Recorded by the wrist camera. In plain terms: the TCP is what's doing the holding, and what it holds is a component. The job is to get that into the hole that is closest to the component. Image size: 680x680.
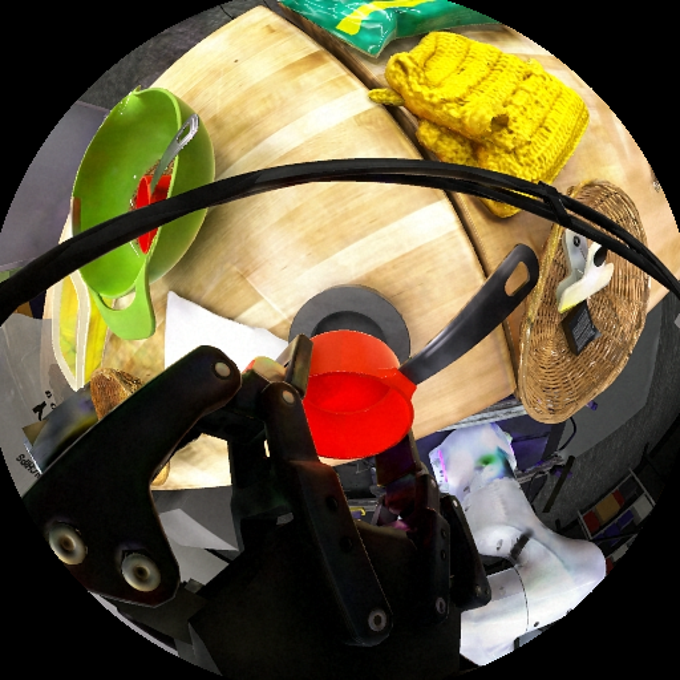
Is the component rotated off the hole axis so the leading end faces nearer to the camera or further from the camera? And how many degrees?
Nearer, 11°
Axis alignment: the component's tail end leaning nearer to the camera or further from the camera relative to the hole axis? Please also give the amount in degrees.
Further, 11°
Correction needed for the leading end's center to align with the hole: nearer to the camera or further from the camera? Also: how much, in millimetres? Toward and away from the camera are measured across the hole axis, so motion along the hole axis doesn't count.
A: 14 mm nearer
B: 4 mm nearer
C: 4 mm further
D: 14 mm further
D
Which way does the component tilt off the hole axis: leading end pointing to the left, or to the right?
Left
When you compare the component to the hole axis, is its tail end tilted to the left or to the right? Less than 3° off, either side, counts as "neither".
Right
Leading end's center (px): (344, 377)
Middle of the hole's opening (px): (347, 349)
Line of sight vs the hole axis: 23°
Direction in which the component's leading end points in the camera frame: [0.02, -0.54, 0.84]
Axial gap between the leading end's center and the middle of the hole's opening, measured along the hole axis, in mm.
Unclear from this far: roughly 57 to 78 mm. A closer look would settle it.
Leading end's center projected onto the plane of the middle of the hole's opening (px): (355, 335)
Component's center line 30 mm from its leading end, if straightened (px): (334, 411)
